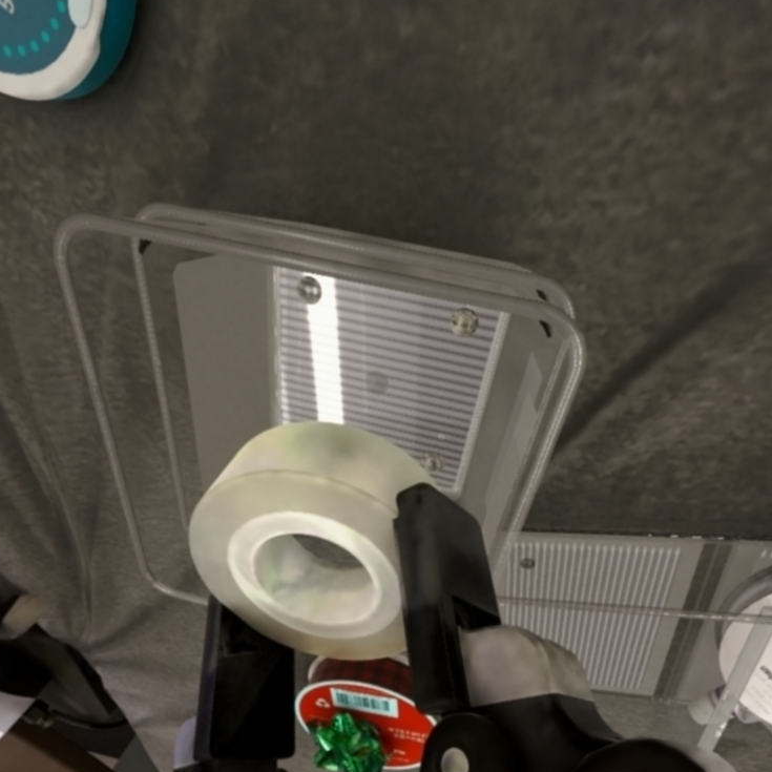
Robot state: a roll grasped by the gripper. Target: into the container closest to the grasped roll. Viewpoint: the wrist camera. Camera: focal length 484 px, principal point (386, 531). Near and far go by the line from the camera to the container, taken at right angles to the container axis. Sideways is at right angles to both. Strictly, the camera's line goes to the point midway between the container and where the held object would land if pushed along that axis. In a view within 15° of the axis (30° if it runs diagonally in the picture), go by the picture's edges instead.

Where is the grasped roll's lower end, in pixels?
(337, 524)
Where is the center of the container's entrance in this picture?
(300, 497)
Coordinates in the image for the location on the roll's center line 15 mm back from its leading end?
(317, 569)
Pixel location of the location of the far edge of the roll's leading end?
(297, 586)
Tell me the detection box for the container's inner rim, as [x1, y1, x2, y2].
[50, 219, 587, 671]
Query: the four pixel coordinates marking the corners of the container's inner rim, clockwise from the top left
(50, 219), (587, 328), (455, 671), (149, 586)
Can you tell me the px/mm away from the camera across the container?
3.2
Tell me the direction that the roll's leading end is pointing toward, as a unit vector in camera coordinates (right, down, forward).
[0.20, -0.64, 0.74]
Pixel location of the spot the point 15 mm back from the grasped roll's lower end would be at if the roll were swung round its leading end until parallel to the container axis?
(315, 567)
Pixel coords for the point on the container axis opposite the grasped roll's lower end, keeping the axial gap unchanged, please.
(296, 502)
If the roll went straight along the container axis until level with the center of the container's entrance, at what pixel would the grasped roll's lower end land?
(339, 519)
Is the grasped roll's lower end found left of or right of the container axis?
right
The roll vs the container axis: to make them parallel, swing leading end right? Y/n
yes
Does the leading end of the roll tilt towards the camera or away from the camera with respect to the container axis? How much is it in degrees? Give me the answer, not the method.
towards, 2 degrees
